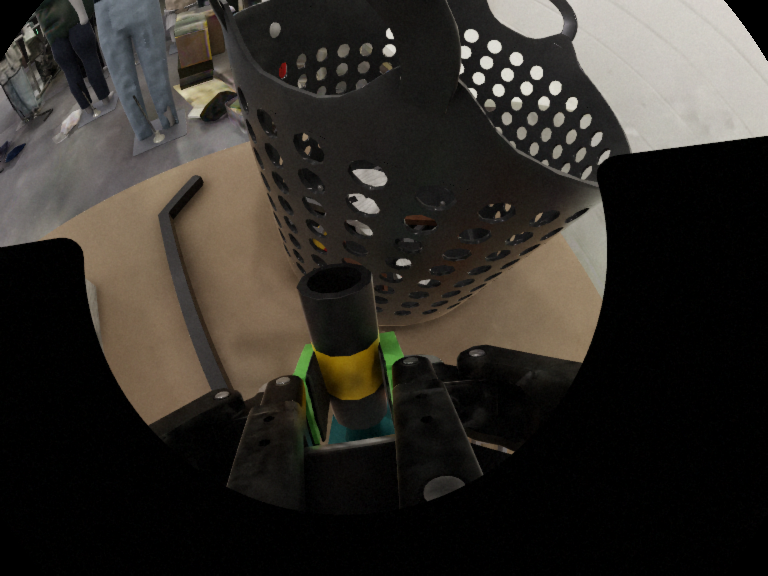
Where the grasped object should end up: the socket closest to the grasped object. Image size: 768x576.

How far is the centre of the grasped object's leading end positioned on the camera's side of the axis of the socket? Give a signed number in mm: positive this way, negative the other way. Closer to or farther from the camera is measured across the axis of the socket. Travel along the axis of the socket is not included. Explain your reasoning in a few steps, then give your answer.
Leading end at (360, 407), socket at (371, 433)
Gap along the axis ≈ 19.3 mm
Pushed straight in, it lands at (364, 430)
Its miss has a component of 4.5 px away from the camera
Scale that way ≈ 1.52 px/mm
Offset = 4.5 / 1.52 = 3.0 mm
Final answer: -3.0
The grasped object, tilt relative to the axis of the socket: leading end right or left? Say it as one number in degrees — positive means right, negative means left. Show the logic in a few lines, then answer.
Leading end at (360, 407)
50 mm back along its center line: (342, 325)
If it were straight, that would be at (346, 324)
The difference has a component of 3.5 px left
At about 2.63 px/mm, that's 3.5 / 2.63 = 1.3 mm
Its back end leans asin(1.3 / 50) = 1° that way, so its leading end points right
Final answer: 1
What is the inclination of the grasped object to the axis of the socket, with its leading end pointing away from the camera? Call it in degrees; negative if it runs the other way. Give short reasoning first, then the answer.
If it were straight, the grasped object would be seen about 39° from end-on
It's seen about 39° from end-on
Its back end leans 39 - 39 = 0°
Final answer: 0
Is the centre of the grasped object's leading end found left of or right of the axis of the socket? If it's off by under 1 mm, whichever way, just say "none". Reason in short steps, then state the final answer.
Leading end at (360, 407), socket at (371, 433)
Gap along the axis ≈ 19.3 mm
Pushed straight in, it lands at (364, 430)
Its miss has a component of 6.0 px left
Scale that way ≈ 1.92 px/mm
Offset = 6.0 / 1.92 = 3.1 mm
Final answer: left
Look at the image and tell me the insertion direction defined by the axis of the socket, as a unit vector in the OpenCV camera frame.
[0.06, 0.87, 0.48]
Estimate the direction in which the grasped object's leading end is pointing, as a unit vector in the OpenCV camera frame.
[0.08, 0.87, 0.49]
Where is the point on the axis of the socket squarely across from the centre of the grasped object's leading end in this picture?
(367, 411)
